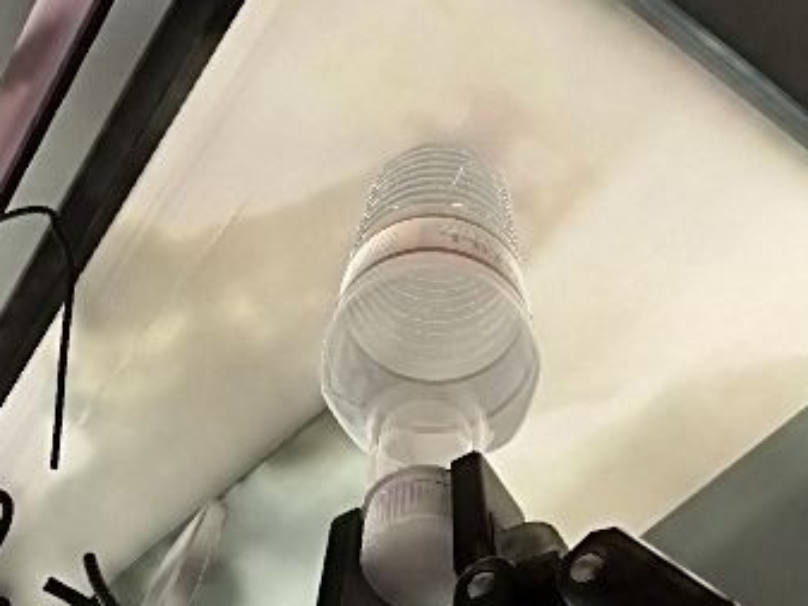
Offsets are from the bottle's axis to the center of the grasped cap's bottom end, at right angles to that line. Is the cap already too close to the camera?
No

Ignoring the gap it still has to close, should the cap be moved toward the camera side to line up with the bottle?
Yes

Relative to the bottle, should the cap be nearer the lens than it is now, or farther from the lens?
Nearer
